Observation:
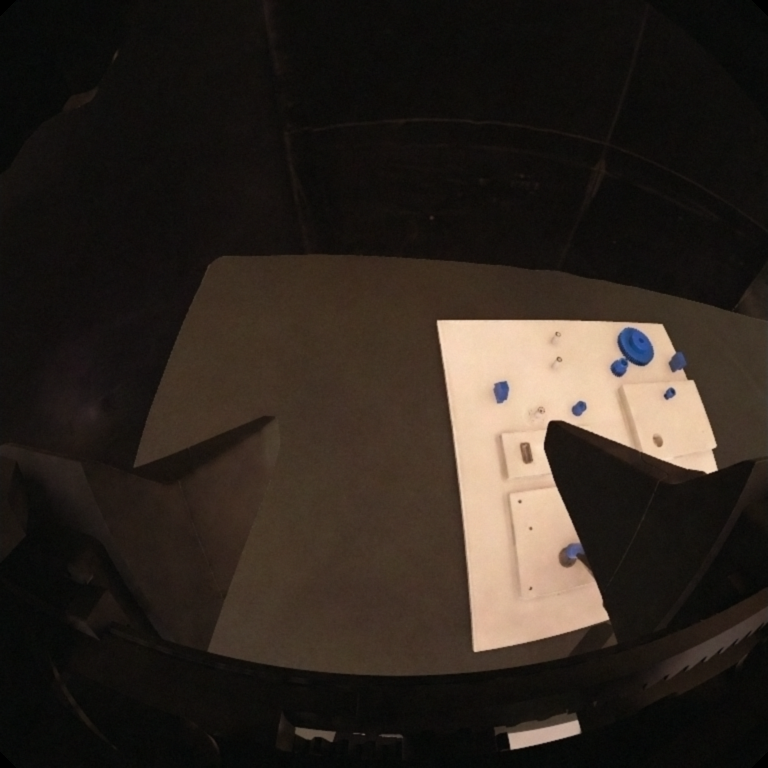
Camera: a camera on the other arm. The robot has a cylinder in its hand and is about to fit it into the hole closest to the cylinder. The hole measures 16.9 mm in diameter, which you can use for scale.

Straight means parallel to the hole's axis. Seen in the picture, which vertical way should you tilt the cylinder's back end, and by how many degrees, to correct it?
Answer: Up, 4°
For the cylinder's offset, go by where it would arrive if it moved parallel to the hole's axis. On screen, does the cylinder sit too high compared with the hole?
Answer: Yes
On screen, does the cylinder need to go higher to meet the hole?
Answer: No
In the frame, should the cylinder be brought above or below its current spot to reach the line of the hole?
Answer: Below
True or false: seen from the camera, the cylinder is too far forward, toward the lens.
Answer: False
